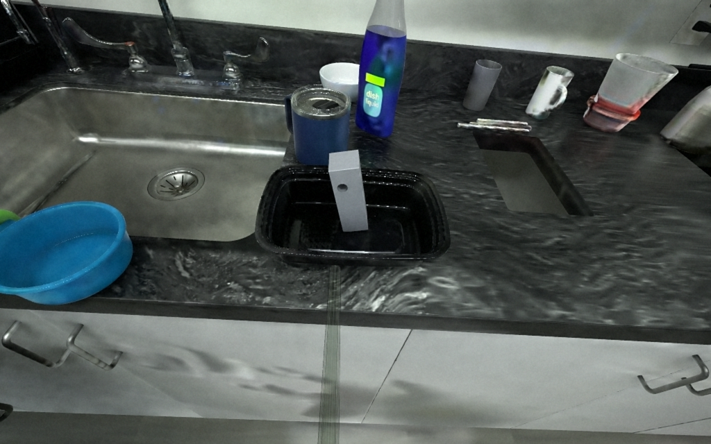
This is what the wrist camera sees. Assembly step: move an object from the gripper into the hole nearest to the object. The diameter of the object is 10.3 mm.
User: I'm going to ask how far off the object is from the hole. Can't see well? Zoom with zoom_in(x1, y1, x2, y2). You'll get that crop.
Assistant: zoom_in(240, 150, 410, 320)
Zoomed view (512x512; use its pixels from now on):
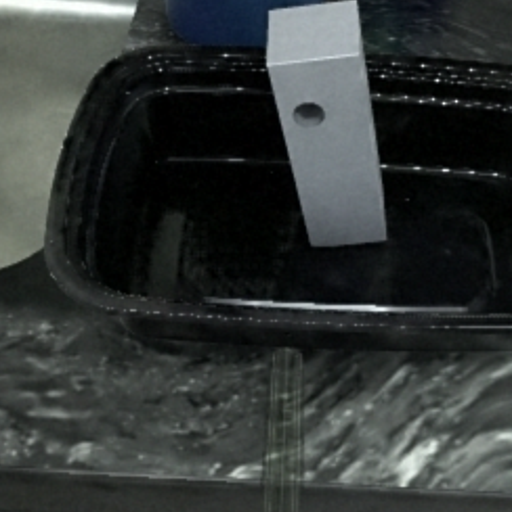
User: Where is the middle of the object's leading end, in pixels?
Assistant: (286, 361)
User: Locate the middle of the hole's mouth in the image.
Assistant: (308, 115)
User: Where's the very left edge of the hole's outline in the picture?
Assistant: (292, 114)
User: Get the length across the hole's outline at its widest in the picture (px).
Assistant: 33 px
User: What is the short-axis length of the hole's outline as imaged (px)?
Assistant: 24 px
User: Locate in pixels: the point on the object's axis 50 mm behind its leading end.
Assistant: (282, 485)
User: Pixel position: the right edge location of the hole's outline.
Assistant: (324, 115)
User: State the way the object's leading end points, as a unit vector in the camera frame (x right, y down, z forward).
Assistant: [-0.04, -0.47, 0.88]
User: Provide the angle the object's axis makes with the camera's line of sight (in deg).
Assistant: 37°
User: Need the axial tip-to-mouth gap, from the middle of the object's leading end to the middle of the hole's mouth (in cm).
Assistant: 11.3 cm
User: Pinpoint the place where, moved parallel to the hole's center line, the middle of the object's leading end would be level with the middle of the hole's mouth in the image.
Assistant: (291, 110)
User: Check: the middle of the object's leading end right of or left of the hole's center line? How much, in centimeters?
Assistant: Left, 0.7 cm
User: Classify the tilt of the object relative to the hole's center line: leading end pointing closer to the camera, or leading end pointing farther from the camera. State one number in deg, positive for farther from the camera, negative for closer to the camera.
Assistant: 19
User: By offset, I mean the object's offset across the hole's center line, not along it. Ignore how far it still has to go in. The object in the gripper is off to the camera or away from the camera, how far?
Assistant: To the camera, 2 mm.
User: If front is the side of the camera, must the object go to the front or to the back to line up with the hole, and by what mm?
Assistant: To the back, 2 mm.
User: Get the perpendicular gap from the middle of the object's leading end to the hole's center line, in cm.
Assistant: 0.7 cm
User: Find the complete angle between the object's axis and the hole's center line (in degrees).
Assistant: 19°
